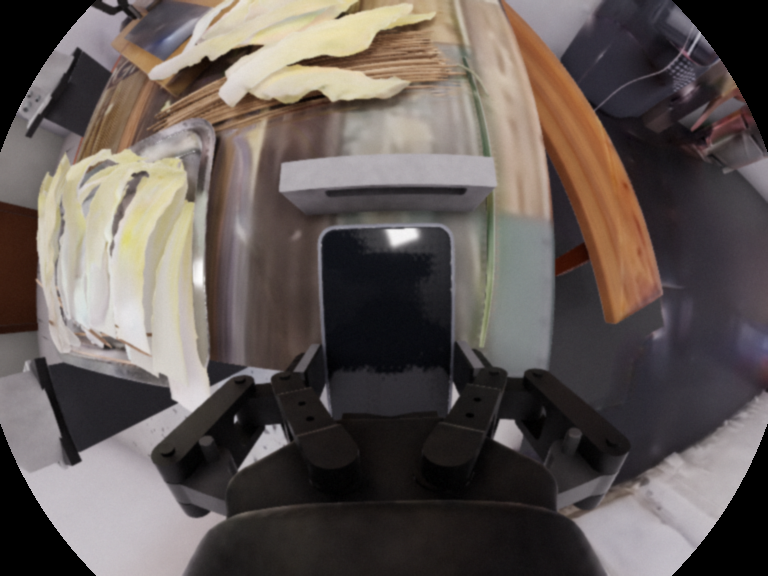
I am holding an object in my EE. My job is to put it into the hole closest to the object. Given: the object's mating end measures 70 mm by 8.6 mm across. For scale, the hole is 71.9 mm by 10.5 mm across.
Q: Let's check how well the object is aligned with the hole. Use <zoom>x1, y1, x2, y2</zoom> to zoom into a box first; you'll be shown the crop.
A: <zoom>250, 110, 680, 540</zoom>
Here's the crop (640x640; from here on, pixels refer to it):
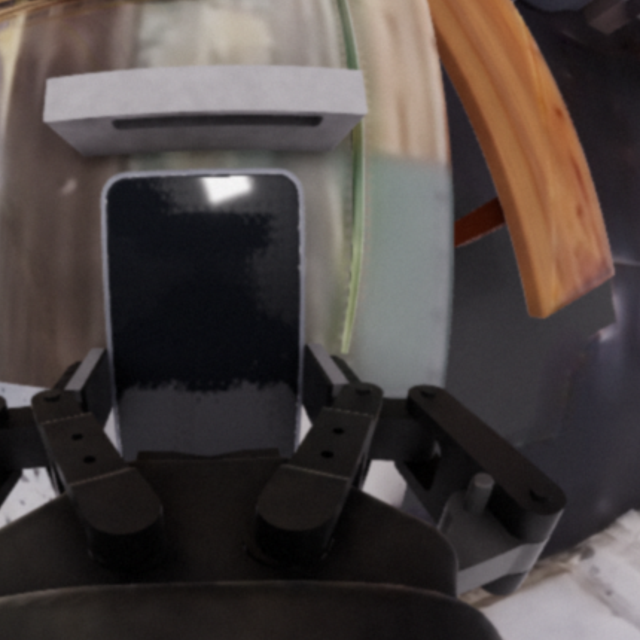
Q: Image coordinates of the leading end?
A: (202, 169)
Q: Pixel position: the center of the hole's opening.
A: (217, 120)
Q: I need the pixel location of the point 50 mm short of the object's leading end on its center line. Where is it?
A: (205, 313)
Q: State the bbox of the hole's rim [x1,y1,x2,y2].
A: [108, 116, 325, 130]
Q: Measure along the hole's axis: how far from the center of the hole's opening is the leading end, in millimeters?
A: 15.6 mm
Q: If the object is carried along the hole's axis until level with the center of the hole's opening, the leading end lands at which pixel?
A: (201, 127)
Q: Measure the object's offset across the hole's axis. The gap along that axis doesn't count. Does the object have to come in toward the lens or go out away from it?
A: in
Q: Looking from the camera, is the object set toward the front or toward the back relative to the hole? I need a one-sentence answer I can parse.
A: It is set toward the back.
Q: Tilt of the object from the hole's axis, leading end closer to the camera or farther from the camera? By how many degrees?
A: closer, 5°
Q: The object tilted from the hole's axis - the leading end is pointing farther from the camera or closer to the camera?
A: closer
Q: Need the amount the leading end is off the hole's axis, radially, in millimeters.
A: 8.9 mm
